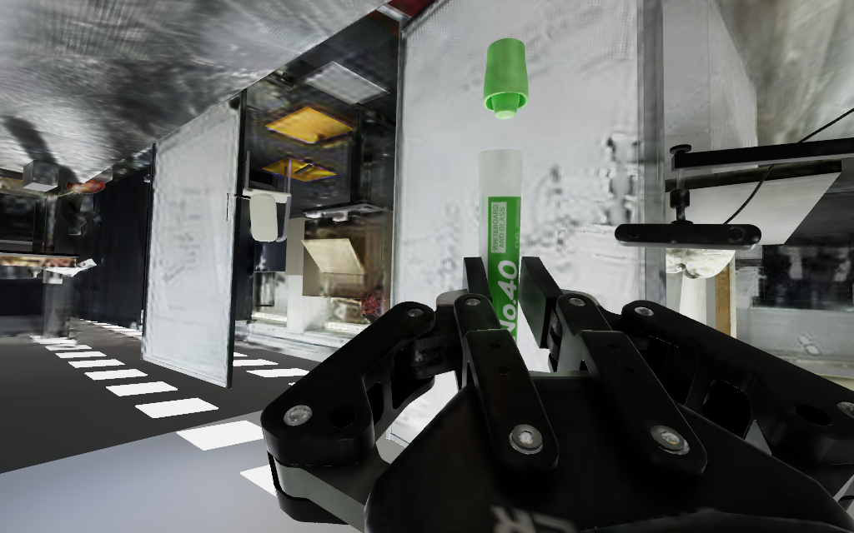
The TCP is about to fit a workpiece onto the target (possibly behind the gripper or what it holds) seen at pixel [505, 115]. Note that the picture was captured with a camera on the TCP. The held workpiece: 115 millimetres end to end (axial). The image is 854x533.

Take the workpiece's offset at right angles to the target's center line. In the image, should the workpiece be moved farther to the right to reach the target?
Yes
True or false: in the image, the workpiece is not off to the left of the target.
False
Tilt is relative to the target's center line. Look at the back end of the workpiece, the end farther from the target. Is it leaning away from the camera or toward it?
Away
